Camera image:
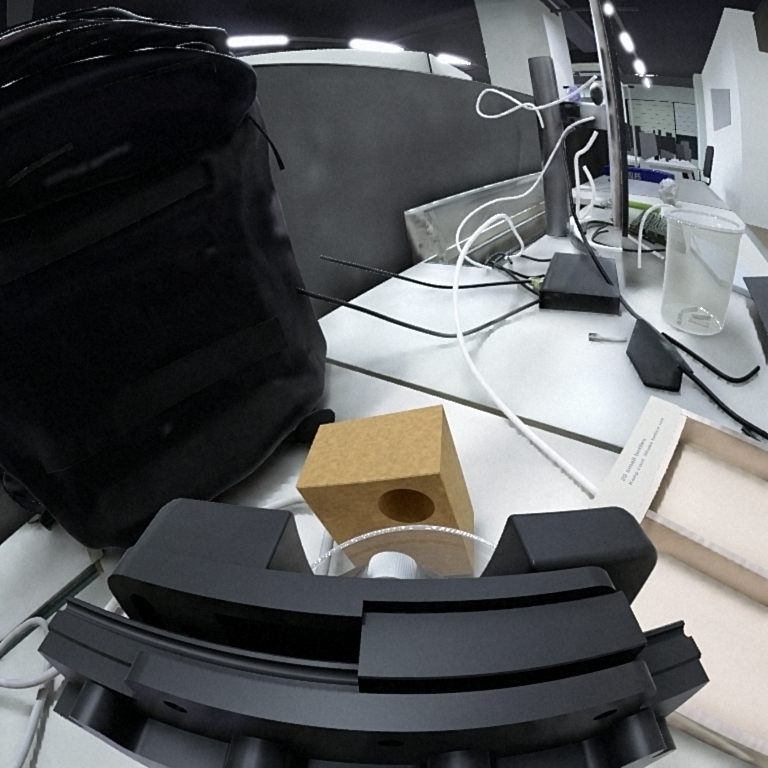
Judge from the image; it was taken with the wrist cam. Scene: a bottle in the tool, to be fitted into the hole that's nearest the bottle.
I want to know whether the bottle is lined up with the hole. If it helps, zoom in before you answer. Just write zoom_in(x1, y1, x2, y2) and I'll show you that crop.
zoom_in(330, 450, 480, 600)
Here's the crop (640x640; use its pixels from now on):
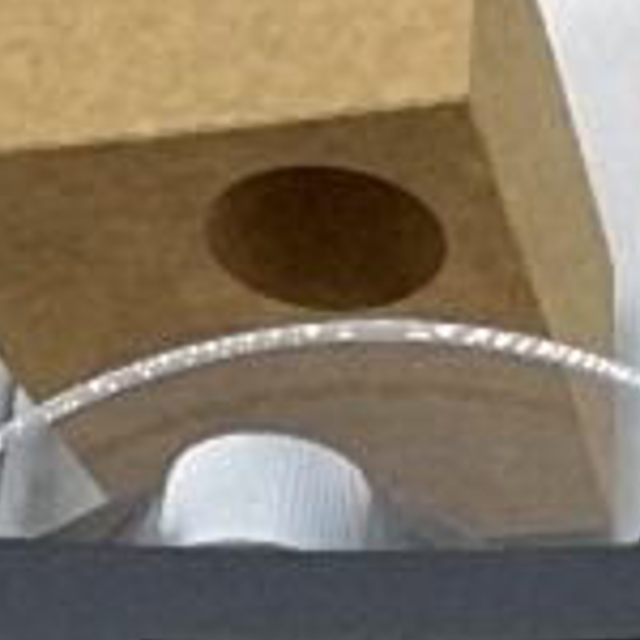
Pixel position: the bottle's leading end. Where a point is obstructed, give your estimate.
(270, 487)
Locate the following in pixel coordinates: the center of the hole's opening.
(325, 242)
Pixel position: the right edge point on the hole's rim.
(446, 256)
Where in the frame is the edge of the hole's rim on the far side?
(315, 309)
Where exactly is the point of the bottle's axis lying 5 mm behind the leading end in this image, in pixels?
(264, 526)
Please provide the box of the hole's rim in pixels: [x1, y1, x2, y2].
[203, 165, 447, 310]
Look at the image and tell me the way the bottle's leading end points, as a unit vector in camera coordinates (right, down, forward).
[0.12, -0.48, 0.87]
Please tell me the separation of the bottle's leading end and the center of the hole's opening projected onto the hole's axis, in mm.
23 mm
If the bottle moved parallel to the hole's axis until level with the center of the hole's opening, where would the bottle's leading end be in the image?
(296, 308)
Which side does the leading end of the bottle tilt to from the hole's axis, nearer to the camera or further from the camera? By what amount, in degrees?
further, 6°
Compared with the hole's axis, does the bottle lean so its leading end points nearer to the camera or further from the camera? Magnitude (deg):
further, 6°
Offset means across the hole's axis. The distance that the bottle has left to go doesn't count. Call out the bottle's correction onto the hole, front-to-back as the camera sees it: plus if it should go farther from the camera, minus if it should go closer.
-13 mm
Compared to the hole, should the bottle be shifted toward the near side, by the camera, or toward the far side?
Toward the near side, 13 mm.
